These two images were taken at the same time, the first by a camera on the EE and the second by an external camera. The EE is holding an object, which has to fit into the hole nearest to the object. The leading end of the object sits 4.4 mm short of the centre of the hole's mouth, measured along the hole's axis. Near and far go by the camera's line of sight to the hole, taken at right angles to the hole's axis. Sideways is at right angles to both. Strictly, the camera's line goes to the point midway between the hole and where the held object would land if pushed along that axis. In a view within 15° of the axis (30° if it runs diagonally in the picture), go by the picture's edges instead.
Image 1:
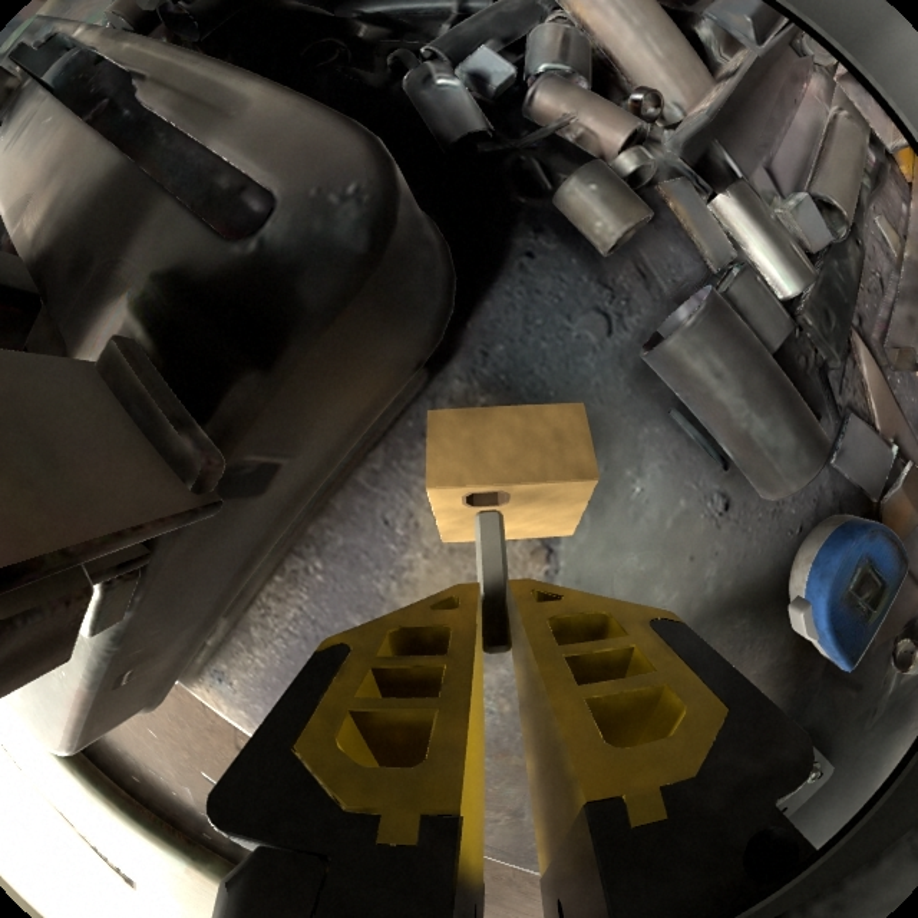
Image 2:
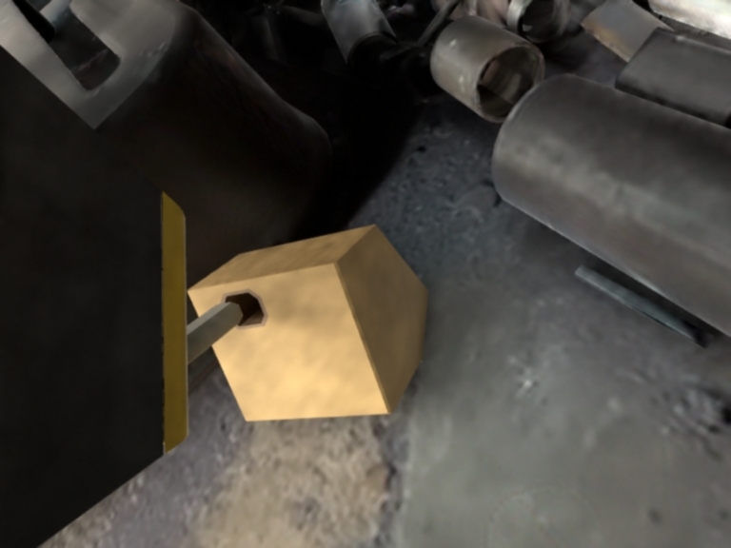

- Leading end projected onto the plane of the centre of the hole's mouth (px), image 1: (487, 496)
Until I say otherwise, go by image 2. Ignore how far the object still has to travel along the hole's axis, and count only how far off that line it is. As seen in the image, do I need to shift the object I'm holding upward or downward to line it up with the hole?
downward
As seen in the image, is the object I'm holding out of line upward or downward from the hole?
upward
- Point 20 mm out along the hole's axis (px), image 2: (193, 352)
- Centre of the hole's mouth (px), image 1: (486, 499)
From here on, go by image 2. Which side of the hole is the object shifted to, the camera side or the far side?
The camera side, 1.2 mm.
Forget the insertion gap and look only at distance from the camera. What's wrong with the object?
Too close to the camera.
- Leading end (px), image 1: (488, 512)
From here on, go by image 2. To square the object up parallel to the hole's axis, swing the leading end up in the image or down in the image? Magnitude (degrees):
1° up
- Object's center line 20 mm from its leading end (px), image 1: (493, 589)
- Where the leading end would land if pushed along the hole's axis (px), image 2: (242, 302)
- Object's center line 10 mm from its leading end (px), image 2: (206, 330)
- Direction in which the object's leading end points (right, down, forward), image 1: [-0.03, -0.84, 0.54]
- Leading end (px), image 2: (231, 310)
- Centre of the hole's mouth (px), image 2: (243, 309)
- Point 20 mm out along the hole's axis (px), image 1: (489, 574)
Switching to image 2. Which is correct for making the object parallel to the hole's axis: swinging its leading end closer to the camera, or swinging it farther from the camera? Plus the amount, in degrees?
1° closer
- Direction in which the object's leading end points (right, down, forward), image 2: [0.37, -0.37, 0.85]
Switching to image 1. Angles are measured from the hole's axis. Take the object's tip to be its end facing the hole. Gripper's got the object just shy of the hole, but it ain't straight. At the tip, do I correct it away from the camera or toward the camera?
Toward
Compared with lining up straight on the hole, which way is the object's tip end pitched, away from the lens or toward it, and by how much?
Away from the lens, 2°
